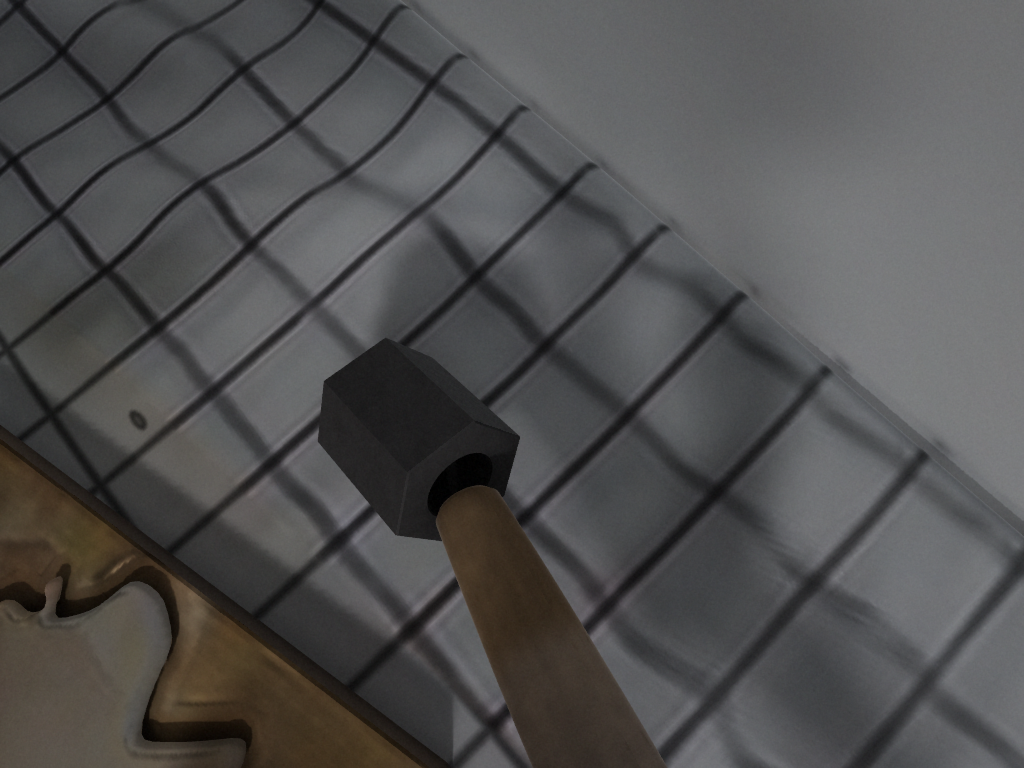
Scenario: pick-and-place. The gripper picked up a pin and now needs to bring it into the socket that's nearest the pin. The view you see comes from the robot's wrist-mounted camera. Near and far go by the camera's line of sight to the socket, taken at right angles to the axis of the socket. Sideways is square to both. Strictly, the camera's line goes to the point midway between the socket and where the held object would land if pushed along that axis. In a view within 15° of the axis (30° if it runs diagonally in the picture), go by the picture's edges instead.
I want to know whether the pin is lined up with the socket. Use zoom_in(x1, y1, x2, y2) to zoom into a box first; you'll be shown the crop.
zoom_in(370, 398, 740, 768)
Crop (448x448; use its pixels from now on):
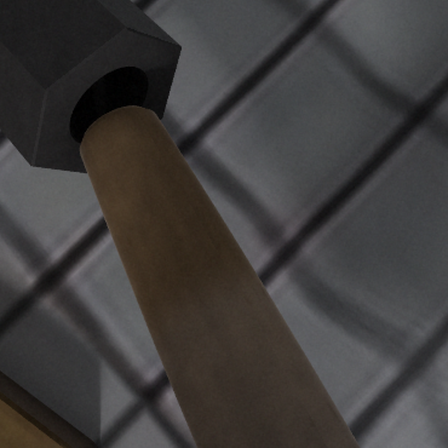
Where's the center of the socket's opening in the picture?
(109, 106)
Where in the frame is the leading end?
(113, 124)
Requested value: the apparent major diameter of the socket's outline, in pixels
97 px
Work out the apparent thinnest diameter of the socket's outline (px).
53 px
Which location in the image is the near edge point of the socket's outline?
(90, 85)
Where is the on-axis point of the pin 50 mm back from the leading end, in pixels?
(220, 337)
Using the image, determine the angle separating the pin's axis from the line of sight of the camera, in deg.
61.0 degrees
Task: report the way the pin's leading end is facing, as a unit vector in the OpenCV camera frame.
[-0.43, -0.70, 0.57]
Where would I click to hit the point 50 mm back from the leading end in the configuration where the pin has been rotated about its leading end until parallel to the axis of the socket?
(272, 291)
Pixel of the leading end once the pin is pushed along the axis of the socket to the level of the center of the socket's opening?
(103, 113)
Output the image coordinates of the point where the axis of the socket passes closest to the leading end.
(120, 117)
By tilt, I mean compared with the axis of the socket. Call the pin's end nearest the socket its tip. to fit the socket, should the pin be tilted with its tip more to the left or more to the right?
left
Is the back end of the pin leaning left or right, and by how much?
Left, 14.7°
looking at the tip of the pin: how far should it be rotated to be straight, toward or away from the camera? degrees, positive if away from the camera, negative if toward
+2.3°
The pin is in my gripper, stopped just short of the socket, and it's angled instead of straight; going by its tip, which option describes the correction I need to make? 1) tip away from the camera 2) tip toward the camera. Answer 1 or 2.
1
